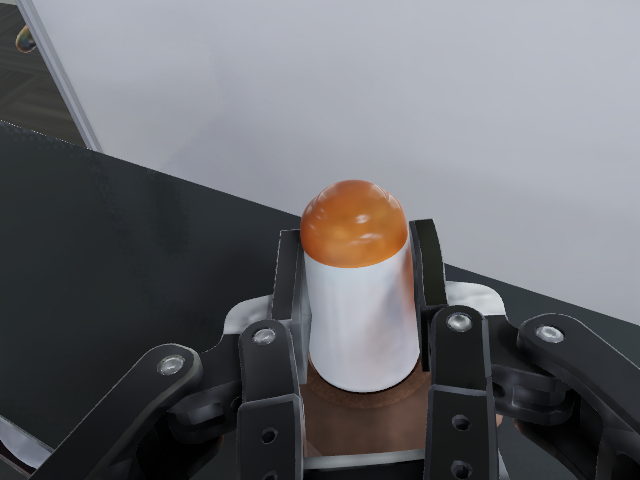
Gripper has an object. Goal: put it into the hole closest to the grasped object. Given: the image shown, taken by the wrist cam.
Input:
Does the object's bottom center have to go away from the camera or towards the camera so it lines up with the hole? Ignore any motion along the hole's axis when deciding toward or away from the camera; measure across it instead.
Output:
away
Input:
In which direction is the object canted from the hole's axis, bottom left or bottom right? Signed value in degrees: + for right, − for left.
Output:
0
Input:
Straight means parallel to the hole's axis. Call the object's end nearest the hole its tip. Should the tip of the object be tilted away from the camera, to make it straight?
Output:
Yes
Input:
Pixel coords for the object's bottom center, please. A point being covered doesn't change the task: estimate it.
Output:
[365, 354]
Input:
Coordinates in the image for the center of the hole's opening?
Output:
[364, 342]
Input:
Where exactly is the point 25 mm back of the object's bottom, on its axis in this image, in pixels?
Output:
[359, 295]
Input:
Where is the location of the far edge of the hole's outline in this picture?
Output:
[360, 297]
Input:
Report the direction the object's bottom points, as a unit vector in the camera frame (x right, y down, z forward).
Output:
[0.11, 0.80, 0.58]
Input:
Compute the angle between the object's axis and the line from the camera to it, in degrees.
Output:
43
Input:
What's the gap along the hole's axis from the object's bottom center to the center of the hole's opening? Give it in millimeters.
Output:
4.1 mm
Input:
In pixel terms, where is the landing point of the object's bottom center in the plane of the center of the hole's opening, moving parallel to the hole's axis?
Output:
[365, 361]
